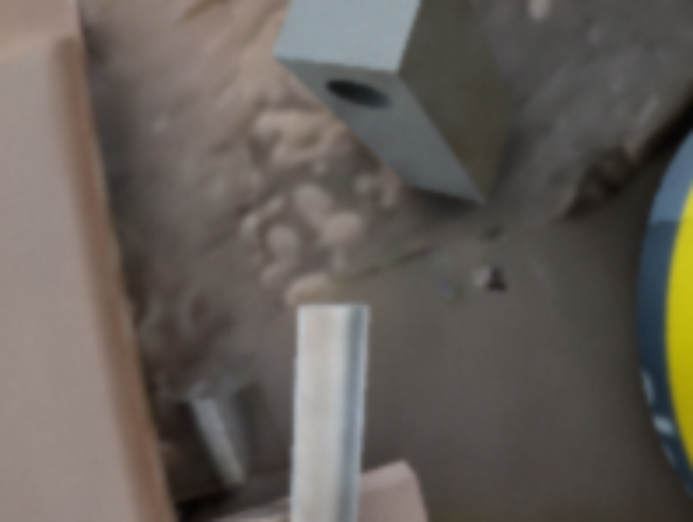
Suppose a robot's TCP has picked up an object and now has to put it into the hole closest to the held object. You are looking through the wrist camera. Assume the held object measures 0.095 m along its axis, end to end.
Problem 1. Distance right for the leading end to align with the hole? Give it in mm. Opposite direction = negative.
-6.2
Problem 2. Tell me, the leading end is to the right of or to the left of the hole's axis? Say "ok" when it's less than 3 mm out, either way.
Right
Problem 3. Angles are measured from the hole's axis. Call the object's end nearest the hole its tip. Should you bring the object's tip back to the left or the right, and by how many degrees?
The right, 15°
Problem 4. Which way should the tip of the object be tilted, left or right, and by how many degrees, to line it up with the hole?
Right, 15 degrees
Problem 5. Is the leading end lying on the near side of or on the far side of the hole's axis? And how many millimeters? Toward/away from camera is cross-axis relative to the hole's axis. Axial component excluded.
12.1 mm to the near side
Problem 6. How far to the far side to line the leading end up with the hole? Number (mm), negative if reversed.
12.1
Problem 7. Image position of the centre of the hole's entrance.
(359, 94)
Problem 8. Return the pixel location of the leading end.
(334, 302)
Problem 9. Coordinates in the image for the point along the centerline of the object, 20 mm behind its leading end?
(328, 433)
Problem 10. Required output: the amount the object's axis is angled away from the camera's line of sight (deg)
88
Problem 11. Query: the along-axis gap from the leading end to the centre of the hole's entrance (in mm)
36.3
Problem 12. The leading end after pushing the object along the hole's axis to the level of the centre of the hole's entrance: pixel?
(402, 83)
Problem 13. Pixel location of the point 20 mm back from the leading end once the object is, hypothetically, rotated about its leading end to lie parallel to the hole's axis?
(295, 427)
